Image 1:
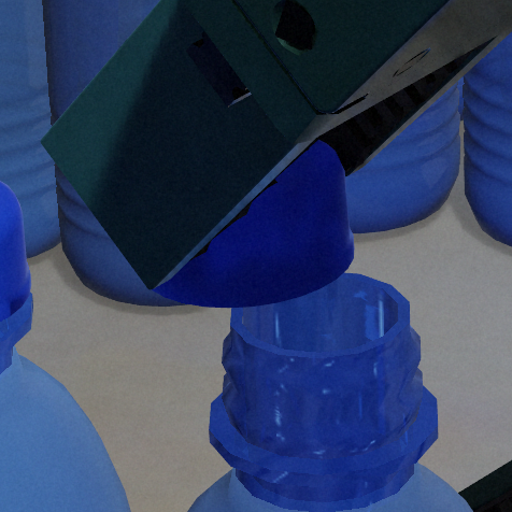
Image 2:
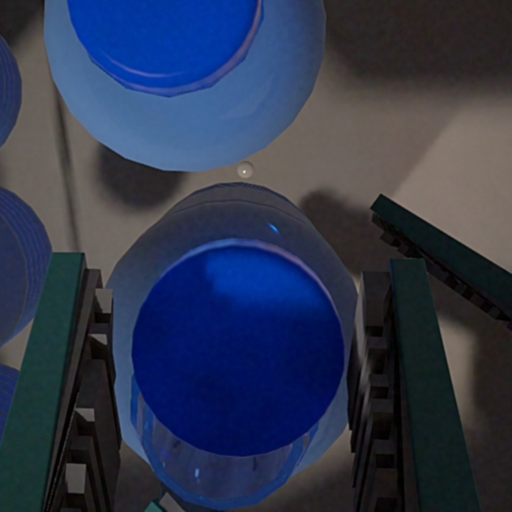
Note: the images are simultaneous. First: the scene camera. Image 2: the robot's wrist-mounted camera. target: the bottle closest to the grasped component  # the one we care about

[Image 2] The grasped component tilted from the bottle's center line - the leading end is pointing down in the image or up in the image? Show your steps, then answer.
Leading end at (238, 339)
10 mm back along its center line: (237, 349)
If it were straight, that would be at (237, 354)
The difference has a component of 4.8 px up in the image
At about 7.37 px/mm, that's 4.8 / 7.37 = 0.7 mm
Its tail end leans asin(0.7 / 10) = 4° that way, so its leading end points down in the image
Answer: down
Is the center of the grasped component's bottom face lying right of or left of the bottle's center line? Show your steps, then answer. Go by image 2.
Leading end at (238, 339), bottle at (222, 429)
Gap along the axis ≈ 2.8 mm
Pushed straight on, it lands at (238, 335)
Its miss has a component of 15.7 px right
Scale that way ≈ 6.79 px/mm
Offset = 15.7 / 6.79 = 2.3 mm
Answer: right
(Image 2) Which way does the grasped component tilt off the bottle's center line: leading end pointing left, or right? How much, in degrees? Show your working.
Leading end at (238, 339)
10 mm back along its center line: (237, 349)
If it were straight, that would be at (237, 354)
The difference has a component of 0.2 px left
At about 7.47 px/mm, that's 0.2 / 7.47 = 0.0 mm
Its tail end leans asin(0.0 / 10) = 0° that way
Answer: 0°
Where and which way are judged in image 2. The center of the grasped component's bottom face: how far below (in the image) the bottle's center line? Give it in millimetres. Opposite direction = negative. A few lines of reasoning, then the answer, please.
Leading end at (238, 339), bottle at (222, 429)
Gap along the axis ≈ 2.8 mm
Pushed straight on, it lands at (238, 335)
Its miss has a component of 94.6 px up in the image
Scale that way ≈ 6.69 px/mm
Offset = 94.6 / 6.69 = 14.1 mm
Answer: -14.1
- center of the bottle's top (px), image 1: (320, 313)
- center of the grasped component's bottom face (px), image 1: (247, 259)
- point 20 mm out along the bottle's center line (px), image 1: (315, 177)
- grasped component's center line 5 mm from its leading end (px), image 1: (243, 226)
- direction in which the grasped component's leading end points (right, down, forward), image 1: [0.08, 0.88, 0.46]
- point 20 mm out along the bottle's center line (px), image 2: (219, 474)
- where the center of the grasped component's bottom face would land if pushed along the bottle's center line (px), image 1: (248, 278)
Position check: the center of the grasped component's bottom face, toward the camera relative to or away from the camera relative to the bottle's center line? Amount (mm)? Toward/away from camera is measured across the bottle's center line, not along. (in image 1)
10.7 mm away
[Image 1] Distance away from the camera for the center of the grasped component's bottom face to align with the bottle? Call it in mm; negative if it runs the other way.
-10.7
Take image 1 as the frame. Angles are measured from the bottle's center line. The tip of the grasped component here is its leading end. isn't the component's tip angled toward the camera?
yes
